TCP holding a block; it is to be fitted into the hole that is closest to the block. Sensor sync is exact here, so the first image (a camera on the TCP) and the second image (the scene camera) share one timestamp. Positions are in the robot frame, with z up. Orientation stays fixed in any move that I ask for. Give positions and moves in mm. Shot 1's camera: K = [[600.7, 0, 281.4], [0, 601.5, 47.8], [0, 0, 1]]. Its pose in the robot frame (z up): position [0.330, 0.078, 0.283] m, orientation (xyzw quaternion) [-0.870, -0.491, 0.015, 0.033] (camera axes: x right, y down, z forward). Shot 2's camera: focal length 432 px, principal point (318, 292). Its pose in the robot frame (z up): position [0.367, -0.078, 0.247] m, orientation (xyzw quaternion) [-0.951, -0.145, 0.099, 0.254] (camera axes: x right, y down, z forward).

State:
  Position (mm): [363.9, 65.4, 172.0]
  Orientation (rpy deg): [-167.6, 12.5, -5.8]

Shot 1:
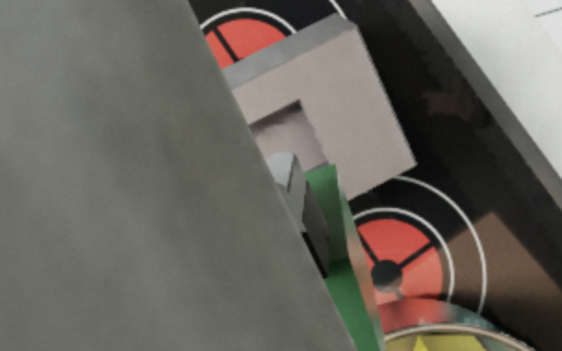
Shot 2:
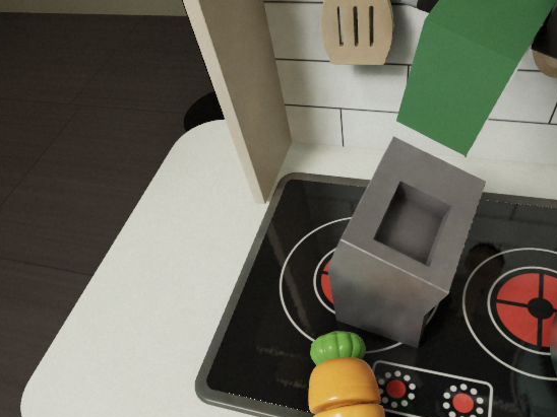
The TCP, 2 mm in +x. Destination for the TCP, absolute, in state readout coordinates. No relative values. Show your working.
Now at [363.9, 65.4, 172.0]
Move by [2.0, 0.0, 0.0]
x: 363.9 + 2.0 = 365.9
y: 65.4 + 0.0 = 65.4
z: 172.0 + 0.0 = 172.0
Final answer: [365.9, 65.4, 172.0]
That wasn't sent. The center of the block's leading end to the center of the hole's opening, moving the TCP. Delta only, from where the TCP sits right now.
[-9.3, 1.7, -69.0]
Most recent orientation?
[-167.6, 12.5, -5.8]
